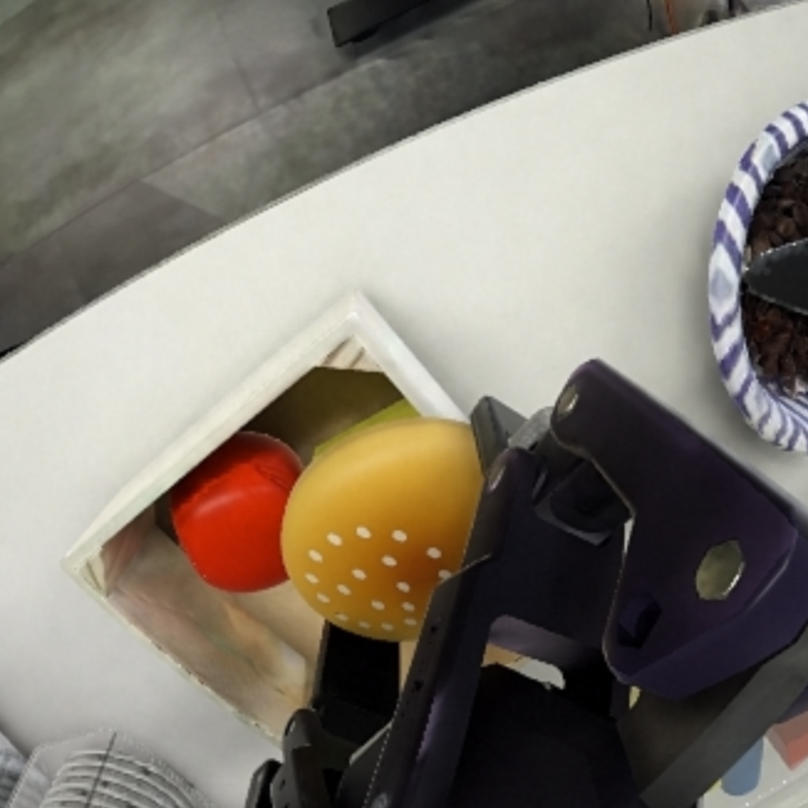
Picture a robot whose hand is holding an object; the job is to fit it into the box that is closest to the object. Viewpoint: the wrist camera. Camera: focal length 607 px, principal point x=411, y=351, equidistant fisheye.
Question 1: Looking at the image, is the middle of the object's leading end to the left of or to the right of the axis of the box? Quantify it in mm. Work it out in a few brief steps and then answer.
Leading end at x=414, y=528, box at x=332, y=604
Gap along the axis ≈ 19.2 mm
Pushed straight in, it lands at x=408, y=496
Its miss has a component of 81.1 px to the right
Scale that way ≈ 3.3 px/mm
Offset = 81.1 / 3.3 = 24.6 mm
So: Right, 24.6 mm
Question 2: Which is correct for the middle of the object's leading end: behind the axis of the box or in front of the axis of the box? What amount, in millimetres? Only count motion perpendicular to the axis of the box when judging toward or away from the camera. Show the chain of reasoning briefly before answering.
Leading end at x=414, y=528, box at x=332, y=604
Gap along the axis ≈ 19.2 mm
Pushed straight in, it lands at x=408, y=496
Its miss has a component of 105.2 px toward the viewer
Scale that way ≈ 2.76 px/mm
Offset = 105.2 / 2.76 = 38.1 mm
So: In front, 38.1 mm
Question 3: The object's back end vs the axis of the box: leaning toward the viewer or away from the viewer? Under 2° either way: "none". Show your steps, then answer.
If it were straight, the object would be seen about 30° from end-on
It's seen about 38° from end-on
Its back end leans 38 - 30 = 8° away from the viewer, so its leading end points toward the viewer
So: Away
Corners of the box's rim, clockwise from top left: x=73, y=570, x=353, y=333, x=591, y=608, x=324, y=771
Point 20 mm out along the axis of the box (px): x=331, y=644
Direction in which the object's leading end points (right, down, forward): [-0.11, -0.36, 0.93]
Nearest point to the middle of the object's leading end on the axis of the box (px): x=331, y=642
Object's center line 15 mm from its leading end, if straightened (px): x=420, y=558
